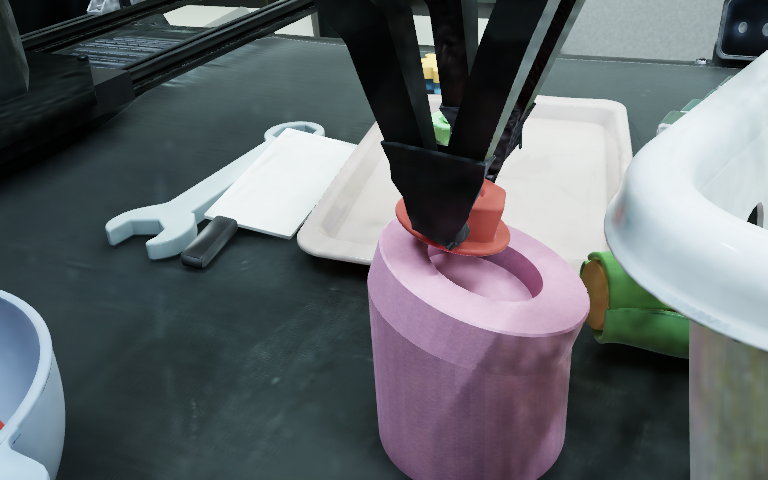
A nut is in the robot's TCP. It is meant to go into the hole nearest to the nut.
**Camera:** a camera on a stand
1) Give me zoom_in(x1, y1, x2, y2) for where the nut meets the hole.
zoom_in(270, 0, 640, 370)
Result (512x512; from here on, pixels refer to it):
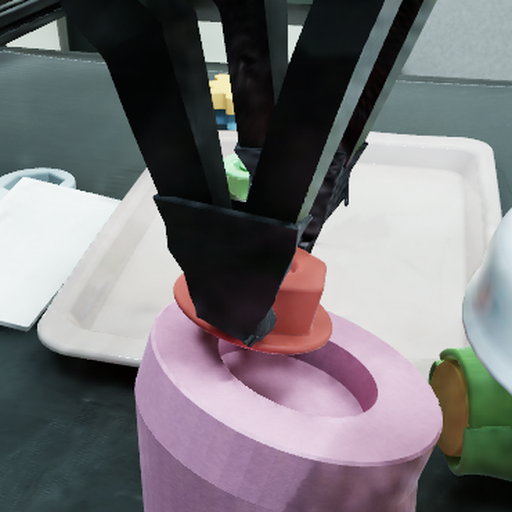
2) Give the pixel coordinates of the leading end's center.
(251, 311)
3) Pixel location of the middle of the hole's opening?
(298, 366)
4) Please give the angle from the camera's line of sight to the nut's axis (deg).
64°
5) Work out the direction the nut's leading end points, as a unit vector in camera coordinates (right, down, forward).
[-0.23, 0.85, 0.48]
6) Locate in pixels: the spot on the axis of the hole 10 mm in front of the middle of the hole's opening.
(313, 327)
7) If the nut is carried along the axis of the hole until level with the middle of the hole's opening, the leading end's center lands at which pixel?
(240, 343)
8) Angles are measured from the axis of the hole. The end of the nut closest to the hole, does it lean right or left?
It leans right.
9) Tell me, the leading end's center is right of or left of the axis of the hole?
Left
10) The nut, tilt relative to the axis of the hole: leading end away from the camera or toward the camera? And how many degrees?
0°
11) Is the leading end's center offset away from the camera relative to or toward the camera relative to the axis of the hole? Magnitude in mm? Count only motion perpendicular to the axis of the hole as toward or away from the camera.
Away, 0.5 mm
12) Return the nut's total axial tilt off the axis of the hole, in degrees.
2°
